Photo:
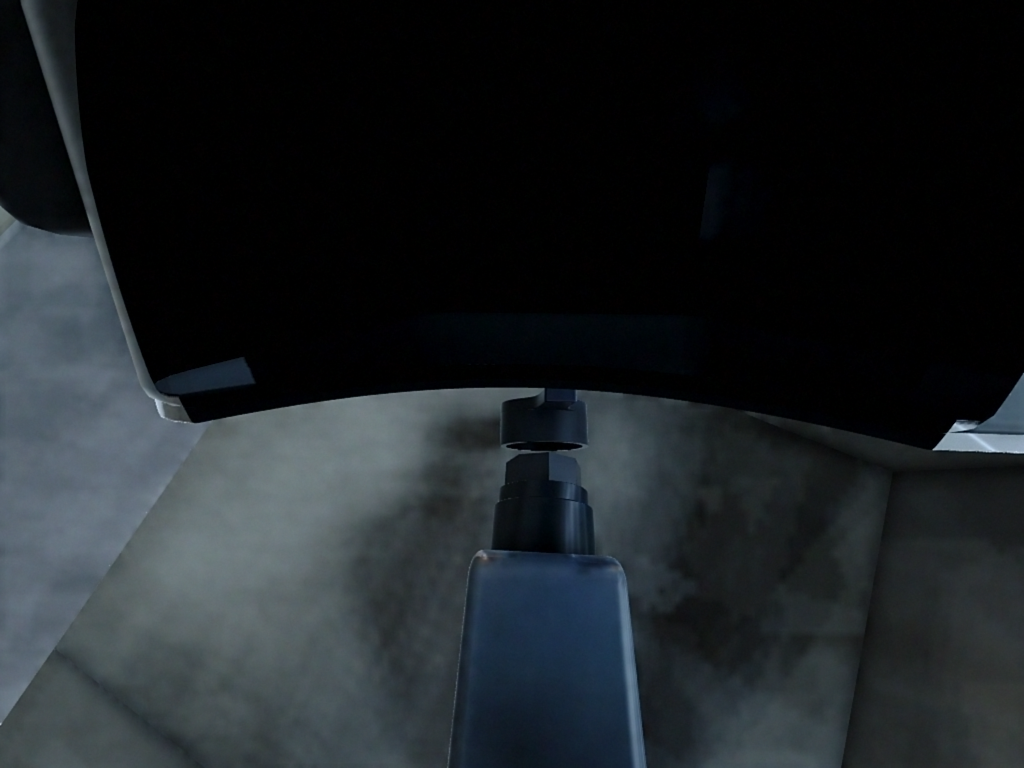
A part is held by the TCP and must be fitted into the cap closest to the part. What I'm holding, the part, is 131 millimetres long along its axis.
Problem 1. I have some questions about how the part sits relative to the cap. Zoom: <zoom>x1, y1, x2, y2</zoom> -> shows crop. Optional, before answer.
<zoom>250, 278, 740, 768</zoom>
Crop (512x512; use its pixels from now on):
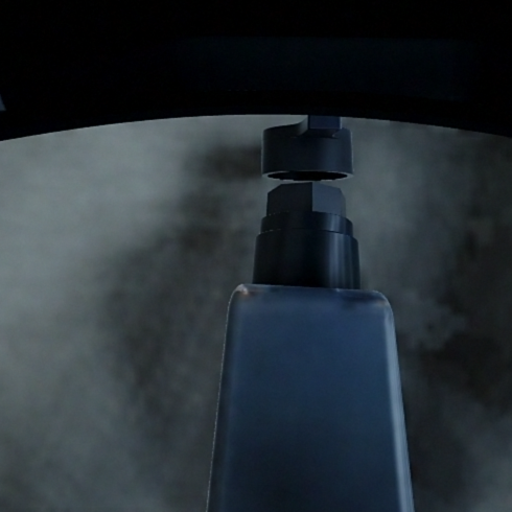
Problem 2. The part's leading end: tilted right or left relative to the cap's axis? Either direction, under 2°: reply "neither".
neither
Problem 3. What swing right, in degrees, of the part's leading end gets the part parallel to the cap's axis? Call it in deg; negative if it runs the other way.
-1.2
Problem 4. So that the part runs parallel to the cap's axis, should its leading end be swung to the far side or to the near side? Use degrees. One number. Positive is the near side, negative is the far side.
+15.4
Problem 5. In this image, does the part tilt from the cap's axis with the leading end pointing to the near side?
No
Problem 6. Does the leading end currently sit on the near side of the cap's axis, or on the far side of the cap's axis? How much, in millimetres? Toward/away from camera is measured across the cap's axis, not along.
Can't tell exactly from this view: probably between 4.0 mm to the near side and 9.0 mm to the far side. A closer look or another angle would help.
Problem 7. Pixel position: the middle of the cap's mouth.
[307, 176]
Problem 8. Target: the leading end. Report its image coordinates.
[306, 195]
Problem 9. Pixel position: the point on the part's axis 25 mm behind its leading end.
[306, 280]
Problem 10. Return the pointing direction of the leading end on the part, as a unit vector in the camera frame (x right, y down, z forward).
[0.05, -0.85, 0.53]
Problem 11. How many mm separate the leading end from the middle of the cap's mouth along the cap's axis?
6.4 mm
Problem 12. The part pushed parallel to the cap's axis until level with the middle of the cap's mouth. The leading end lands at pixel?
[306, 175]
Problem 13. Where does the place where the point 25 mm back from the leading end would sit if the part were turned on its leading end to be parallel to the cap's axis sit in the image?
[307, 280]
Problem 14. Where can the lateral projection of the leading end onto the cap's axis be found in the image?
[307, 196]
